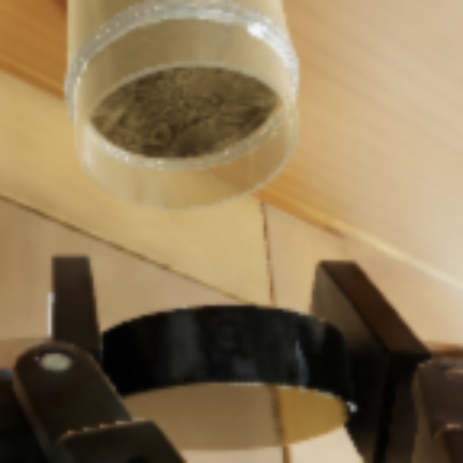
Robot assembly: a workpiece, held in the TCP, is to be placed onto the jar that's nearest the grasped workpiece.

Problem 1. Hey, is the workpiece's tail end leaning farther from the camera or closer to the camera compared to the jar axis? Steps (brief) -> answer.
If it were straight, the workpiece would be seen about 61° from end-on
It's seen about 71° from end-on
Its tail end leans 71 - 61 = 10° farther from the camera, so its leading end points closer to the camera
So: farther
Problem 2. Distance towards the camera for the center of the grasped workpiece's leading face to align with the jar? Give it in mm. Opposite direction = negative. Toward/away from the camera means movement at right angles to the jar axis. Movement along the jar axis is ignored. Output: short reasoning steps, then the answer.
Leading end at (213, 352), jar at (186, 143)
Gap along the axis ≈ 30.2 mm
Pushed straight on, it lands at (198, 218)
Its miss has a component of 75.4 px farther from the camera
Scale that way ≈ 3.33 px/mm
Offset = 75.4 / 3.33 = 22.6 mm
So: 22.6
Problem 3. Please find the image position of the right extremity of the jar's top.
(301, 130)
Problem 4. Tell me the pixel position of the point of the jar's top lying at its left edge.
(75, 156)
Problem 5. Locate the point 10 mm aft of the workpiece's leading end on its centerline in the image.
(217, 408)
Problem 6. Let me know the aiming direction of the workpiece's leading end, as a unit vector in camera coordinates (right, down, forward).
[0.02, -0.86, 0.50]
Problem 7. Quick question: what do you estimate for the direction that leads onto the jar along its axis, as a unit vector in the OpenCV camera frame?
[0.03, -0.77, 0.64]
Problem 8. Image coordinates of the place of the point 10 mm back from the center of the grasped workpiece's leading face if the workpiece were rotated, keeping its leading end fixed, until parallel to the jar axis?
(219, 404)
